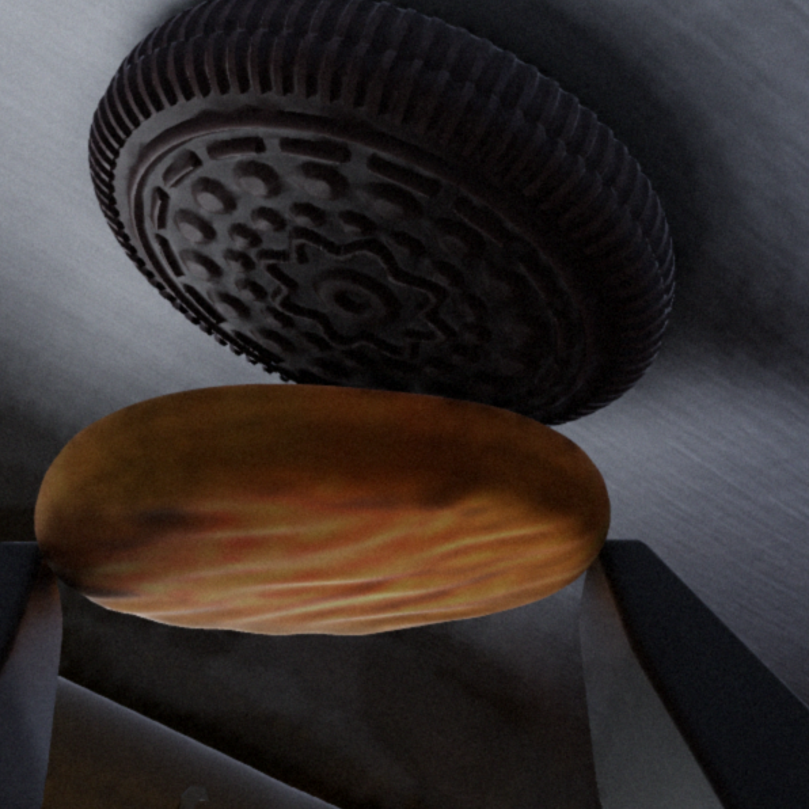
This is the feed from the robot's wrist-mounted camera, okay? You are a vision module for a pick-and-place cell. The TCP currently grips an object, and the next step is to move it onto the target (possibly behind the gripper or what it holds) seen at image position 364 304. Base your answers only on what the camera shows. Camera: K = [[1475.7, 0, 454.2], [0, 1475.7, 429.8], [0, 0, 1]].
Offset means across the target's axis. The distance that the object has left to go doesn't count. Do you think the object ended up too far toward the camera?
No

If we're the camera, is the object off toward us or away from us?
away from us

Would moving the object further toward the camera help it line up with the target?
Yes

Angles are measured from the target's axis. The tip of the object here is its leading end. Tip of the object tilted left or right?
Left

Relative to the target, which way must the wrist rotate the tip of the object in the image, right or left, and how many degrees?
Right, 20 degrees
